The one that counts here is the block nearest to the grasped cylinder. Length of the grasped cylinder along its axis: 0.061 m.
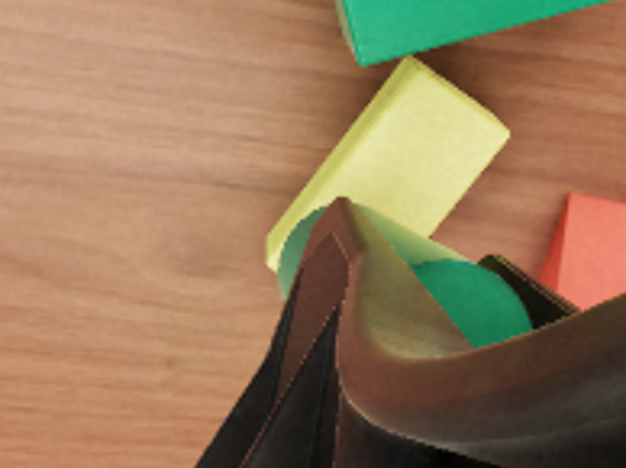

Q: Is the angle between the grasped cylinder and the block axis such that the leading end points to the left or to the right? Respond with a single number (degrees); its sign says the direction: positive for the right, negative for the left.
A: -12

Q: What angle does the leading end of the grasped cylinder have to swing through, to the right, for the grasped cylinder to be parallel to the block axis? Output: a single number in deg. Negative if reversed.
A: +12

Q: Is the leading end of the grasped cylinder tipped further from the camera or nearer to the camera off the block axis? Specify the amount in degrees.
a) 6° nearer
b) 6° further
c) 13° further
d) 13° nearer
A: c

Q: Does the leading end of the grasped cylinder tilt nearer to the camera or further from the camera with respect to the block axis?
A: Further

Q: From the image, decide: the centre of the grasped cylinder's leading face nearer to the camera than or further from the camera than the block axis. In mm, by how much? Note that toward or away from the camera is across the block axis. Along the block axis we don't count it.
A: 7.7 mm further

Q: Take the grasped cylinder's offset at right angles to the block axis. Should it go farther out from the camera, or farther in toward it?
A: Farther in toward the camera, 7.7 mm.
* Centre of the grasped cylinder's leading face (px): (341, 267)
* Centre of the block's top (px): (388, 201)
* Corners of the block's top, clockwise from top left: (419, 66), (514, 135), (360, 325), (264, 267)
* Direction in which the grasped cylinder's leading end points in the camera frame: [-0.23, 0.04, 0.97]
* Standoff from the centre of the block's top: 9.4 mm
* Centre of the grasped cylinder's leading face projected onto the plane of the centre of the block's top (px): (337, 247)
